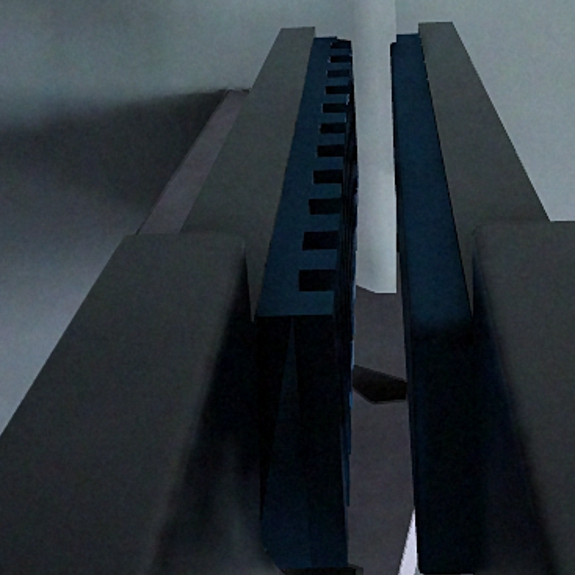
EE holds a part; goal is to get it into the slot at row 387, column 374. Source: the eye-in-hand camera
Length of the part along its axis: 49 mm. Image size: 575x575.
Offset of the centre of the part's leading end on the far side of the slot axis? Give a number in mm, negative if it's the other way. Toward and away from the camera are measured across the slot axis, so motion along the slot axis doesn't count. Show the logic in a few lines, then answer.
Leading end at (375, 288), slot at (374, 387)
Gap along the axis ≈ 7.7 mm
Pushed straight in, it lands at (373, 327)
Its miss has a component of 59.1 px away from the camera
Scale that way ≈ 7.77 px/mm
Offset = 59.1 / 7.77 = 7.6 mm
Answer: +7.6
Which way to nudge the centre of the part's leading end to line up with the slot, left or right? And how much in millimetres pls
Right, 0.5 mm
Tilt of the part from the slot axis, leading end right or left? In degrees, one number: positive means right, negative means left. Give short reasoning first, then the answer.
Leading end at (375, 288)
30 mm back along its center line: (362, 61)
If it were straight, that would be at (385, 93)
The difference has a component of 25.5 px left
At about 10.17 px/mm, that's 25.5 / 10.17 = 2.5 mm
Its rear end leans asin(2.5 / 30) = 5° that way, so its leading end points right
Answer: +5
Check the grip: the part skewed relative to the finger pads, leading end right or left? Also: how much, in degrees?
0°
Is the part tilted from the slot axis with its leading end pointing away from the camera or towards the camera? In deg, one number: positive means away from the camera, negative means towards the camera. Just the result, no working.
-10
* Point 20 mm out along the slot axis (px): (380, 277)
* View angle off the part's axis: 47°
